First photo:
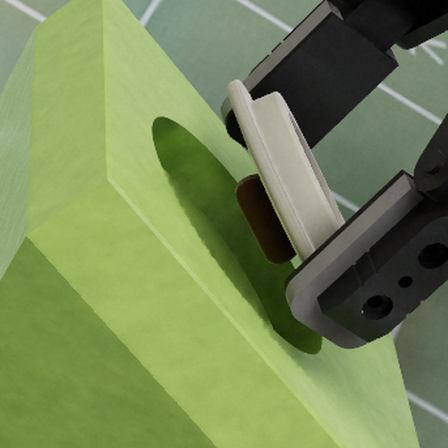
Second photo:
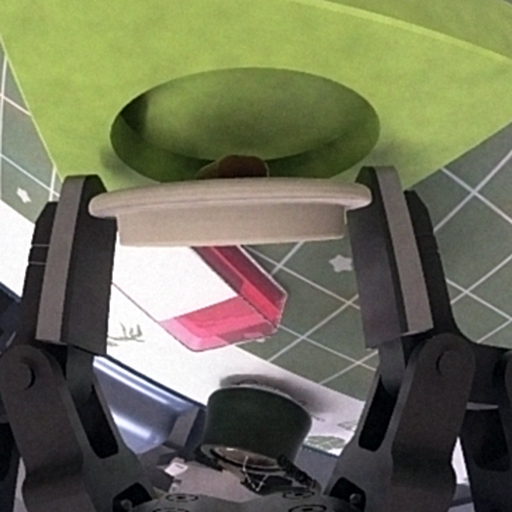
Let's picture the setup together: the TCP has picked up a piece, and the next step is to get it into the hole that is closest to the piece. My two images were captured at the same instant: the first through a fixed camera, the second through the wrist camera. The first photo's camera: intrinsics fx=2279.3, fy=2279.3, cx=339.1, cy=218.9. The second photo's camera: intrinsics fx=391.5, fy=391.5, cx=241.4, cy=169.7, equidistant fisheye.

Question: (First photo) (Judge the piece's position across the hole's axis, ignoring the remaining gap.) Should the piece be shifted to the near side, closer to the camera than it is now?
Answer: No
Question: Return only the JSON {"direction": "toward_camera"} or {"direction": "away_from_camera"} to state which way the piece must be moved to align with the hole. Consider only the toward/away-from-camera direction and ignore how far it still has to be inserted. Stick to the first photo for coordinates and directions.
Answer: {"direction": "away_from_camera"}
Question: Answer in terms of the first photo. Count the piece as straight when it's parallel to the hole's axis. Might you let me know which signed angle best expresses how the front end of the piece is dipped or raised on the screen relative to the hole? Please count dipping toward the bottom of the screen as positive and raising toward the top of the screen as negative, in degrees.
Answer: -9°
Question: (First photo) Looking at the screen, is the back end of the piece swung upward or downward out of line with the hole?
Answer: downward
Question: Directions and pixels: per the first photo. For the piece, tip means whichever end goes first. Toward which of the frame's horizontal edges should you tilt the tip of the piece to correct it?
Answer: Toward the bottom edge
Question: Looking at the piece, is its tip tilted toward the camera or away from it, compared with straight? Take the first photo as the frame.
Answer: toward
